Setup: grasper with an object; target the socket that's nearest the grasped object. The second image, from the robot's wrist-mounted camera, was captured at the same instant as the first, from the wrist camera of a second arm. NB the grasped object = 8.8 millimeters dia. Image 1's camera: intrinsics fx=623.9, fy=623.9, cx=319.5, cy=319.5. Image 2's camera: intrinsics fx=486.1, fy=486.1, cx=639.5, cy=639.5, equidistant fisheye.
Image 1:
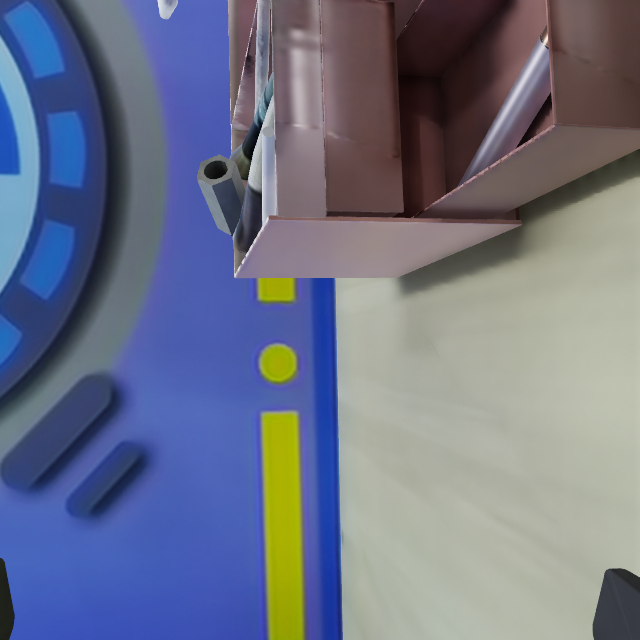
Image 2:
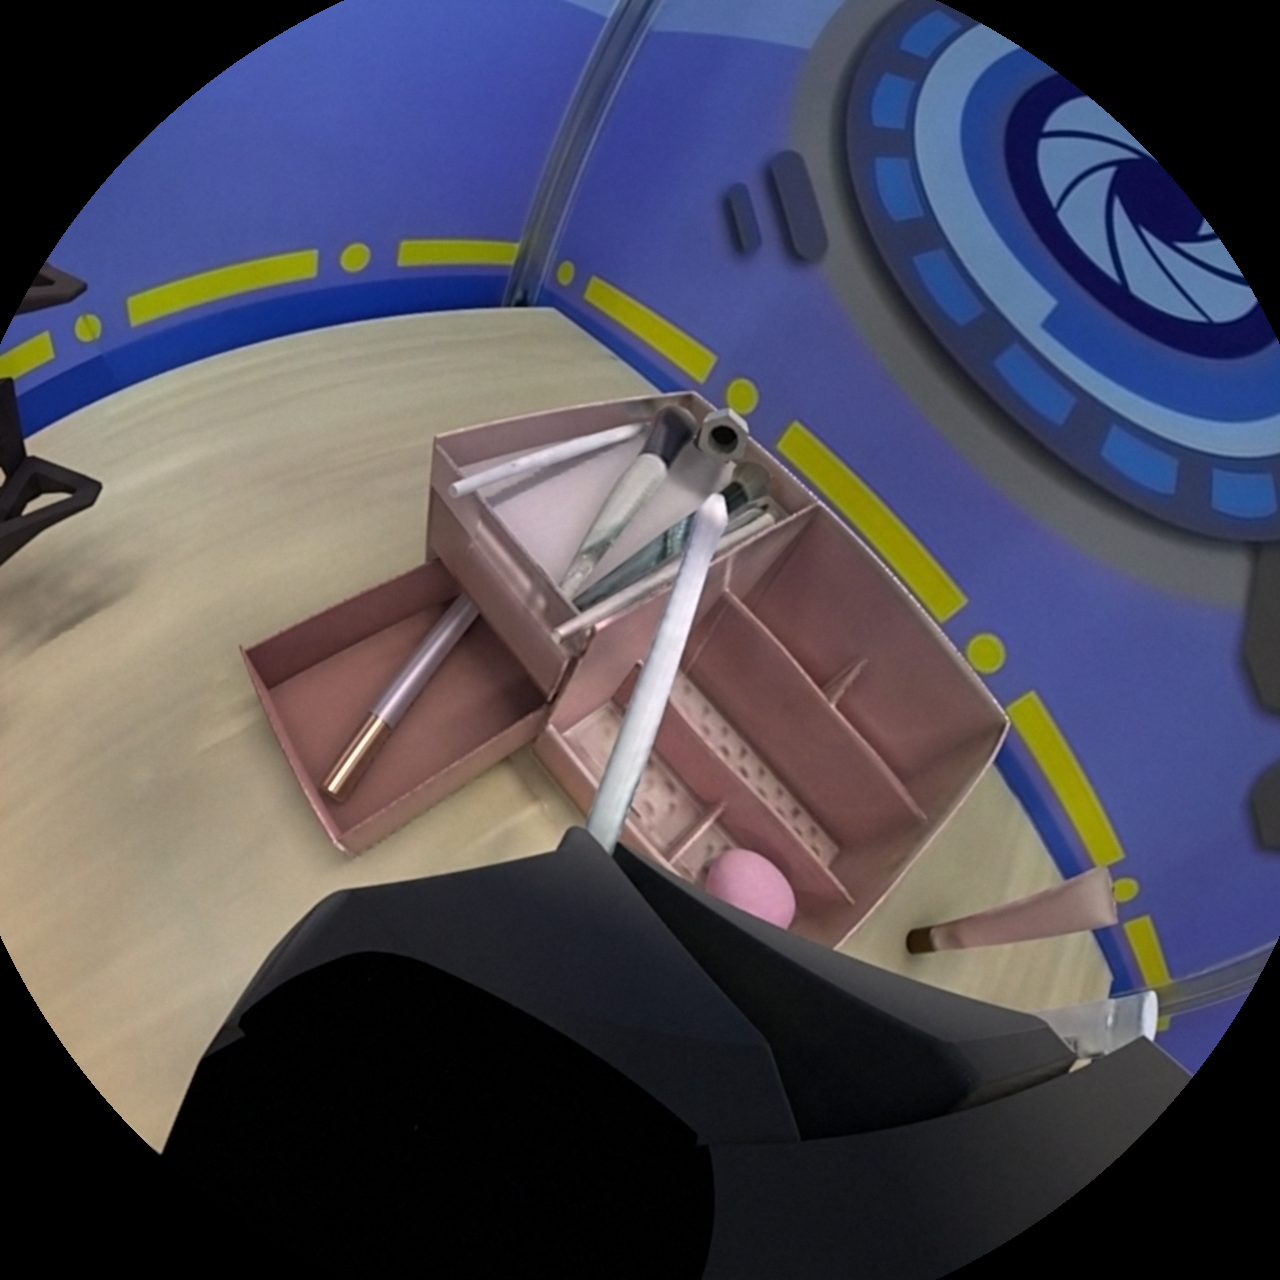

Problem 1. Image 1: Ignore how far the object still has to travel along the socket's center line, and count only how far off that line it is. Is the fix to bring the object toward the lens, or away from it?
Toward the lens, 1.7 mm.
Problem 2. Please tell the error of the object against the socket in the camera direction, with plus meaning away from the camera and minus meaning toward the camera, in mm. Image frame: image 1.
+1.7 mm
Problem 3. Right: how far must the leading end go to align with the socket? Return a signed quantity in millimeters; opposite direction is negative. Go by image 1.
-3.0
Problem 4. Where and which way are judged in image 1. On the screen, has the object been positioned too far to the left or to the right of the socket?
It has been positioned too far to the right.
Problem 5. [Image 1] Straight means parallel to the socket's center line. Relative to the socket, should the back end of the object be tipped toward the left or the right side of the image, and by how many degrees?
Toward the left side, 28 degrees
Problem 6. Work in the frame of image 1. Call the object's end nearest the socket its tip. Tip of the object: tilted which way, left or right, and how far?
28° to the left
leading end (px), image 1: (164, 16)
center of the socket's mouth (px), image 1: (215, 169)
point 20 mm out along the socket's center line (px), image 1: (206, 144)
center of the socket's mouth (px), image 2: (722, 439)
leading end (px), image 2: (717, 498)
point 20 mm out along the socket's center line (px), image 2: (721, 446)
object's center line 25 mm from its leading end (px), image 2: (695, 564)
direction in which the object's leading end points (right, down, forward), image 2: [0.31, -0.82, 0.48]
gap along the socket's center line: 94.6 mm
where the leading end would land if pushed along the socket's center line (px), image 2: (724, 447)
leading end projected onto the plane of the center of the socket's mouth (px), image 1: (220, 166)
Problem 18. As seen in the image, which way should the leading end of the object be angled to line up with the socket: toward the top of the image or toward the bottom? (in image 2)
bottom
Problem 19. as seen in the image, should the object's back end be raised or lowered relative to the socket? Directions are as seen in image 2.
it should be raised.
